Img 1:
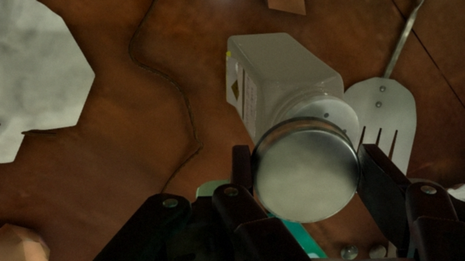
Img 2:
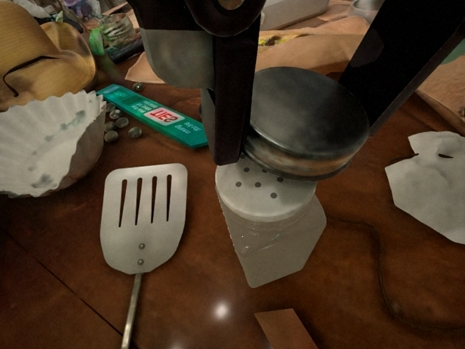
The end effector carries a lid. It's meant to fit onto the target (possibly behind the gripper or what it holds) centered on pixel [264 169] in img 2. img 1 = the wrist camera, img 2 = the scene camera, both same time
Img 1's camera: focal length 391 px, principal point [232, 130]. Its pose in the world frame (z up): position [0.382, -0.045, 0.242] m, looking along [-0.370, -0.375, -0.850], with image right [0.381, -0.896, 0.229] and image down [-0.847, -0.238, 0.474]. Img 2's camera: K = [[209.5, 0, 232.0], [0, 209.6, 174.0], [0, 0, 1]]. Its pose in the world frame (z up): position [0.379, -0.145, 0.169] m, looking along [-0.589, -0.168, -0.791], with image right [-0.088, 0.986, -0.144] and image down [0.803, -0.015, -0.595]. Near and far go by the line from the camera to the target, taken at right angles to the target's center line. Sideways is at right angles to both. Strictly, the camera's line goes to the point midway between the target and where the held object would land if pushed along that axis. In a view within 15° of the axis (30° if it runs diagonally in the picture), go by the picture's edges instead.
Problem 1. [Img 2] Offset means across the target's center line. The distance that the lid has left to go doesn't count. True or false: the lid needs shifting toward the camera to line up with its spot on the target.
True
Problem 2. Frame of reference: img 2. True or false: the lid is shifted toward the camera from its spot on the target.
False
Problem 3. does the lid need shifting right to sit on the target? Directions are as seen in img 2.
no
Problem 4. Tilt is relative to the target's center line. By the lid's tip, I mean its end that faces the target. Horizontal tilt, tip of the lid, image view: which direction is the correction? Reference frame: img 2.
Right
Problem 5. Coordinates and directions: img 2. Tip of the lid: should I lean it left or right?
Right.
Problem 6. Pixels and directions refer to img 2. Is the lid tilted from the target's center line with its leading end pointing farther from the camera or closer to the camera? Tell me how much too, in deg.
1° farther
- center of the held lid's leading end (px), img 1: [302, 165]
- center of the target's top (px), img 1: [319, 139]
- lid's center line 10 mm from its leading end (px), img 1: [306, 176]
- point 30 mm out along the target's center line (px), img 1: [352, 178]
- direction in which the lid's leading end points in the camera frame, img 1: [-0.01, -0.36, 0.93]
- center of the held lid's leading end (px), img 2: [291, 129]
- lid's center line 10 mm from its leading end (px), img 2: [302, 106]
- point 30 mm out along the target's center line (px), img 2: [261, 100]
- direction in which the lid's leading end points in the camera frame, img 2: [-0.11, 0.55, 0.83]
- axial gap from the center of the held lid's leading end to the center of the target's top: 11.3 mm
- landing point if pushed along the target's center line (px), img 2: [289, 150]
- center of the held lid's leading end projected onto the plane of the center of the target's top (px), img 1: [292, 151]
